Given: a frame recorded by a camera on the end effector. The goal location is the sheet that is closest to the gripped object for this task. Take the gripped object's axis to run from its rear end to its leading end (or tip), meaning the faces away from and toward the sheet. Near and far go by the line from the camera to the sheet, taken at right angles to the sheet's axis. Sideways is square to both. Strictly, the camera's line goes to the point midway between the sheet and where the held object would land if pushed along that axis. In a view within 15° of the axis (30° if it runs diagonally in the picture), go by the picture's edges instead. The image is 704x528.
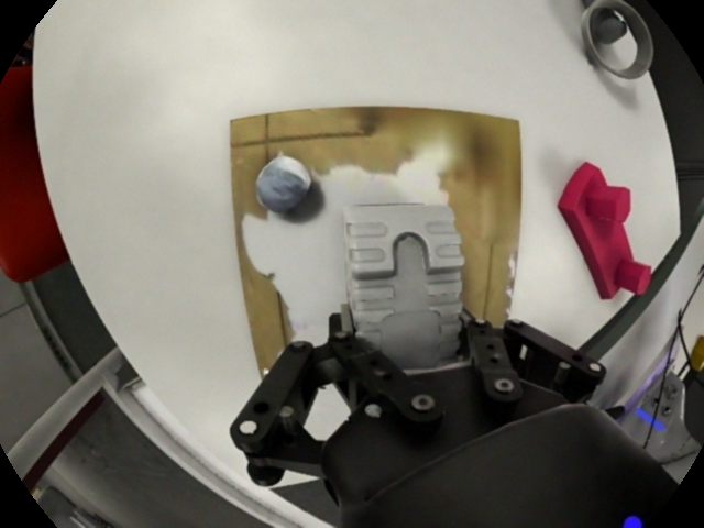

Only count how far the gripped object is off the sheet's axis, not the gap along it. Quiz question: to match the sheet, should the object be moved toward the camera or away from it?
Away from it

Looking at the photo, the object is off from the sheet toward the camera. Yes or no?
Yes
